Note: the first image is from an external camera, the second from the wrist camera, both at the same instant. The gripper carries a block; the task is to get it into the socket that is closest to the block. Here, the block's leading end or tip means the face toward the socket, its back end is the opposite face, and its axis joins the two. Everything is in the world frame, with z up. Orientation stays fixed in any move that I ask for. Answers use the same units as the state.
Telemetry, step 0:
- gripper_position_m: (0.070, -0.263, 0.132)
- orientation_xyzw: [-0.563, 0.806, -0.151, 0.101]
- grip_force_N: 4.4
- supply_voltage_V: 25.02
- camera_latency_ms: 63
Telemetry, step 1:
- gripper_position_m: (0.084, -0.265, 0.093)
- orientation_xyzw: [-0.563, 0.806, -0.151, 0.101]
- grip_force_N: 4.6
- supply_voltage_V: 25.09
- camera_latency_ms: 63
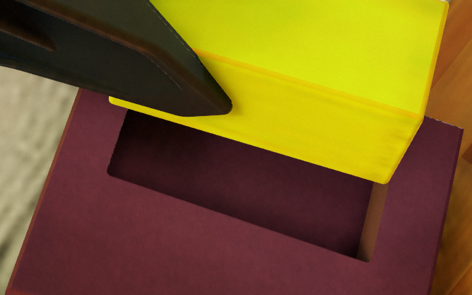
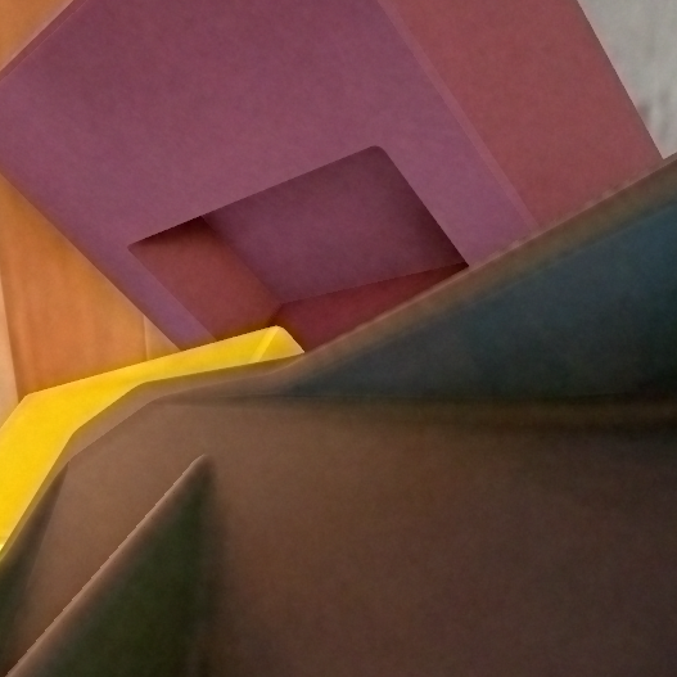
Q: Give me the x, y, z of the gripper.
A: (0.084, -0.265, 0.093)
